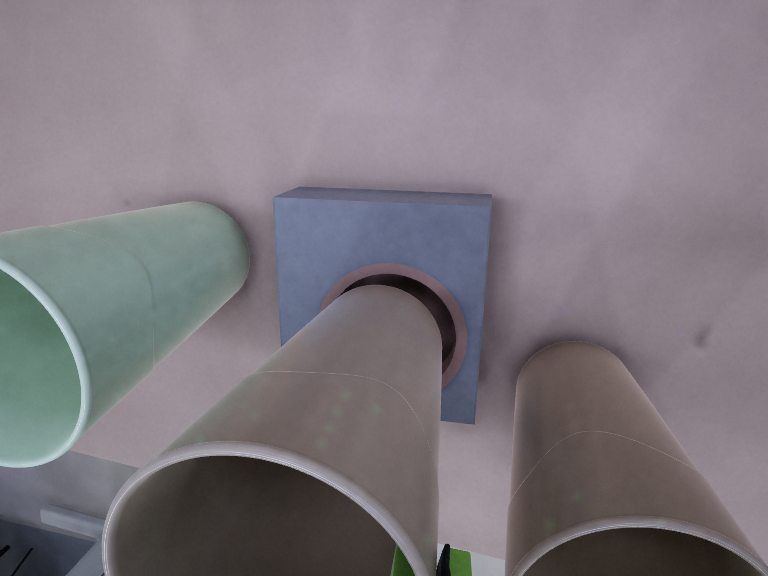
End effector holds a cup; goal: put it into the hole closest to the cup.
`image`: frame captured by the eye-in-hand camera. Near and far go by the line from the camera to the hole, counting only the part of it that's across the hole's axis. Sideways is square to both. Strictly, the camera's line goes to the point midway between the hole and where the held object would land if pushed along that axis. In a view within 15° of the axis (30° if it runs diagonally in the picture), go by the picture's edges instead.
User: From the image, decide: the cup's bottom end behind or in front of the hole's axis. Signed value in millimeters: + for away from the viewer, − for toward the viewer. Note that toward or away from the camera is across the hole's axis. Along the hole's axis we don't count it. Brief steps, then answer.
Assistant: Leading end at (380, 342), hole at (390, 336)
Gap along the axis ≈ 5.3 mm
Pushed straight in, it lands at (382, 338)
Its miss has a component of 5.6 px away from the viewer
Scale that way ≈ 1.65 px/mm
Offset = 5.6 / 1.65 = 3.4 mm
Final answer: 3.4
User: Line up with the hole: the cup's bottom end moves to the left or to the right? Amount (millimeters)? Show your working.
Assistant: Leading end at (380, 342), hole at (390, 336)
Gap along the axis ≈ 5.3 mm
Pushed straight in, it lands at (382, 338)
Its miss has a component of 6.3 px to the left
Scale that way ≈ 1.84 px/mm
Offset = 6.3 / 1.84 = 3.4 mm
Final answer: Right, 3.4 mm
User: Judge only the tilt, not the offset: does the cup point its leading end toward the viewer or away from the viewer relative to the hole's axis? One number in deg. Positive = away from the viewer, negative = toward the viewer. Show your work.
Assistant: If it were straight, the cup would be seen about 27° from end-on
It's seen about 27° from end-on
Its rear end leans 27 - 27 = 0°
Final answer: 0
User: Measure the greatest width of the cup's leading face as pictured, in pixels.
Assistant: 123 px
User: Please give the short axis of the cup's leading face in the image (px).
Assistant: 110 px
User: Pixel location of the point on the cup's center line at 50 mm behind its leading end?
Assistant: (358, 387)
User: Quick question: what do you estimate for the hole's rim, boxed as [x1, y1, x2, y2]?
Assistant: [327, 273, 456, 393]
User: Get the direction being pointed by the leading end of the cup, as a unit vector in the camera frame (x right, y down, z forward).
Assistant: [0.19, -0.31, 0.93]
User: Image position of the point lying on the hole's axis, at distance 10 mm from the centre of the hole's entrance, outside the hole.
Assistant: (386, 343)
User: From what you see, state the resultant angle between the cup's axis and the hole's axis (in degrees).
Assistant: 1 deg
